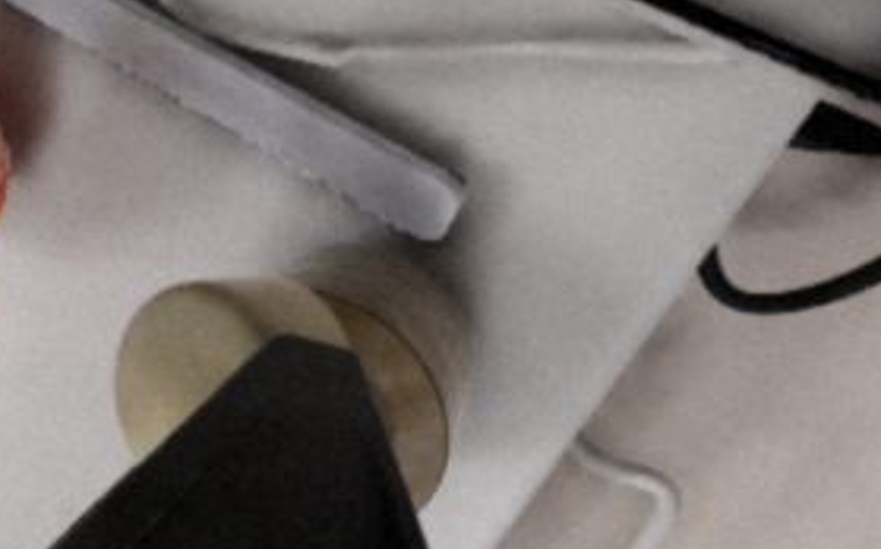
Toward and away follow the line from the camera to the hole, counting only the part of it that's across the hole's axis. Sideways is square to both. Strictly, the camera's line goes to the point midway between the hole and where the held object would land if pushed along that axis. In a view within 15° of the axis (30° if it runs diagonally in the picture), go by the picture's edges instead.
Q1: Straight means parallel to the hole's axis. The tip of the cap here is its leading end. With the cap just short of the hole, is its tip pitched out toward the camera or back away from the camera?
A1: Back away from the camera
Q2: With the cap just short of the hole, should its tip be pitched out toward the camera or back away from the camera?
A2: Out toward the camera
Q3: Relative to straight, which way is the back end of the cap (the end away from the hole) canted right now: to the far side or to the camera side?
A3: Camera side
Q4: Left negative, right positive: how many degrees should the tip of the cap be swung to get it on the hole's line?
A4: -16°
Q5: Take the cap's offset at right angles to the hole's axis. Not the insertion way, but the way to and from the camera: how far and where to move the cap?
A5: 25.0 mm farther from the camera
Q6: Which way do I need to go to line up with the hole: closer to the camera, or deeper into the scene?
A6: Deeper into the scene.
